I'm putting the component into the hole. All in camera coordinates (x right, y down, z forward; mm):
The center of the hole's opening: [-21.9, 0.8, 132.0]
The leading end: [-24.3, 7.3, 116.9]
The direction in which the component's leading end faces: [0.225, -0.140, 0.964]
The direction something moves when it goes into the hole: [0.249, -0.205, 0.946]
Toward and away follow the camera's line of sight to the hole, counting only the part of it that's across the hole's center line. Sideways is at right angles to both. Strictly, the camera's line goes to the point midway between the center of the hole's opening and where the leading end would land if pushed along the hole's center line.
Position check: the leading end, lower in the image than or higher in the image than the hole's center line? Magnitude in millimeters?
Lower, 3.5 mm
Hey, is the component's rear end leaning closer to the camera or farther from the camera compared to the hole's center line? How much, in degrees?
Closer, 3°
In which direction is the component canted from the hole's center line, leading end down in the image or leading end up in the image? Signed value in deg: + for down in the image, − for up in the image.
3
